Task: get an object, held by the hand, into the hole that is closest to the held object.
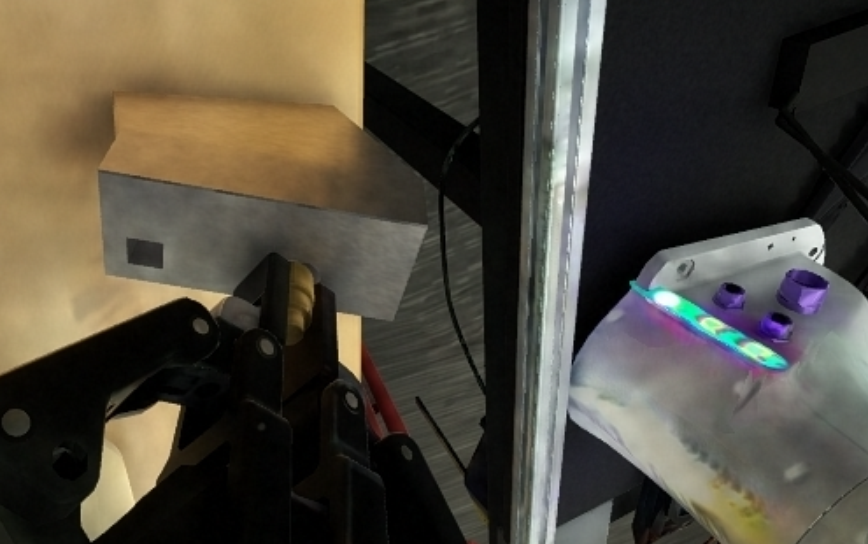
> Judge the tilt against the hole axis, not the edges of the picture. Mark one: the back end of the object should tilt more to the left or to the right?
left

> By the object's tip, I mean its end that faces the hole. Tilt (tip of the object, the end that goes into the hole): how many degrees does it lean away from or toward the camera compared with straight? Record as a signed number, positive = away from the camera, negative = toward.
9°

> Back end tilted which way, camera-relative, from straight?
Toward the camera.

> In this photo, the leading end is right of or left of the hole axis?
Left

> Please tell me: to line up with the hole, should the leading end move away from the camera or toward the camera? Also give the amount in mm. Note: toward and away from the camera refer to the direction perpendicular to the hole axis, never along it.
Away, 0.7 mm
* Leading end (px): (288, 280)
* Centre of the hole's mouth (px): (294, 278)
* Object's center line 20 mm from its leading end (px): (288, 324)
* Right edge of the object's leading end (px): (313, 282)
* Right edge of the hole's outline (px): (320, 281)
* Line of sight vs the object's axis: 38°
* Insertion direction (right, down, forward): [0.07, -0.60, 0.79]
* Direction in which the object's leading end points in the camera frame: [-0.05, -0.48, 0.88]
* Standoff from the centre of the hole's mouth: 1.9 mm
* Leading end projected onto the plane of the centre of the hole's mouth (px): (289, 275)
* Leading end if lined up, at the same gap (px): (294, 282)
